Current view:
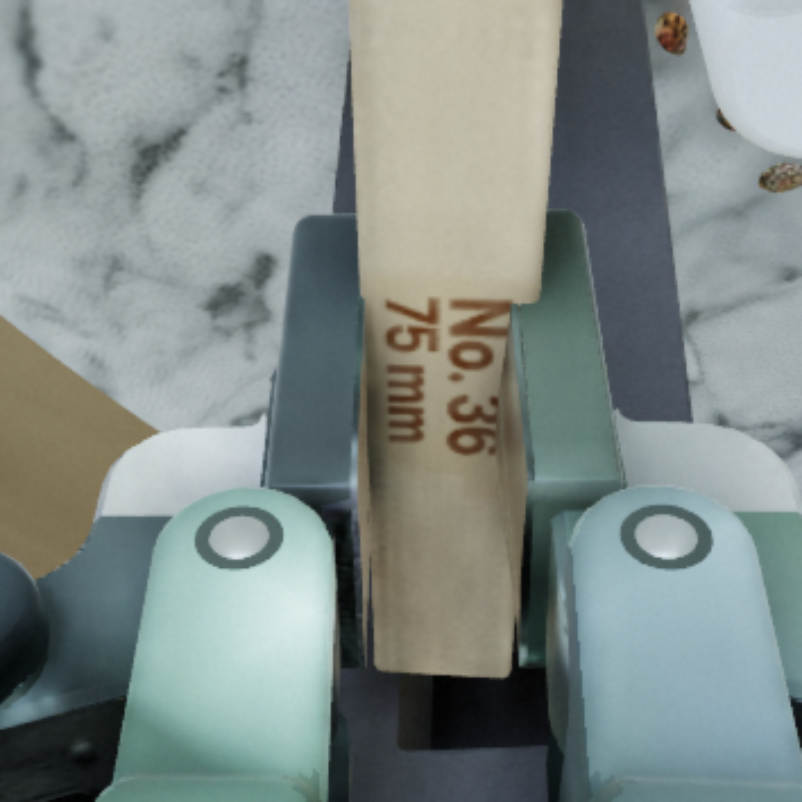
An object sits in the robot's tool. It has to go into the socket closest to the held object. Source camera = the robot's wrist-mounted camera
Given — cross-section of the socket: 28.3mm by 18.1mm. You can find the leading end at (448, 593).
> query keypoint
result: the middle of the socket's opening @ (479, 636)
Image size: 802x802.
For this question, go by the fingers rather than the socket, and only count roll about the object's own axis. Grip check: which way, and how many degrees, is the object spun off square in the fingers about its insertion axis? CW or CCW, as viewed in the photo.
CW 4°
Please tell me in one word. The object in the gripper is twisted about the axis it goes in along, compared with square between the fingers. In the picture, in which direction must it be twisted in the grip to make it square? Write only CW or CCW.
CCW
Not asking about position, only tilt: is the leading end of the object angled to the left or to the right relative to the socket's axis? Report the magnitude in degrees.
11° left
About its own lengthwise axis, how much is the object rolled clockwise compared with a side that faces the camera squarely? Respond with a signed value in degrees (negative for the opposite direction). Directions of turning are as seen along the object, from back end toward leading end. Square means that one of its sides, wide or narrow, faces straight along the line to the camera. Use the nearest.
2
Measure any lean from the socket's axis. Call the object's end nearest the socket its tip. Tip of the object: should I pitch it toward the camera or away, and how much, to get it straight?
Away, 7°
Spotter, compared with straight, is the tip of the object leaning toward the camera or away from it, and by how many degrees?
Toward the camera, 7°
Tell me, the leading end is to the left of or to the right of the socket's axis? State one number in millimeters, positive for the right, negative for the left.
-2.2
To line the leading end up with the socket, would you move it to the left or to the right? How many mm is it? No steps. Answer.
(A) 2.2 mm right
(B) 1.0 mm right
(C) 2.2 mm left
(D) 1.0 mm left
A
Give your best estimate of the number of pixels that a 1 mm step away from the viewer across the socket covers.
7.4
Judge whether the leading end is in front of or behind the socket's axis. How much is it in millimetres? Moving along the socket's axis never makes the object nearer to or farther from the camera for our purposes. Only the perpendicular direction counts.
3.8 mm behind
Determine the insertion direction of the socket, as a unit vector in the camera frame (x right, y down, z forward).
[0.20, 0.57, 0.80]
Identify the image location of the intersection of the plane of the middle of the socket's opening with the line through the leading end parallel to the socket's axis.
(453, 613)
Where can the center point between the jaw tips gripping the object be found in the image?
(444, 304)
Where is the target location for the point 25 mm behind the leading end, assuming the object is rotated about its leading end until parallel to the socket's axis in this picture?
(410, 456)
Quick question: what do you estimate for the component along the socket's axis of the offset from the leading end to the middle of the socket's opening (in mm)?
4.4
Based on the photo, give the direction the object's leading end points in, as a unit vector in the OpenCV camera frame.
[0.03, 0.70, 0.71]
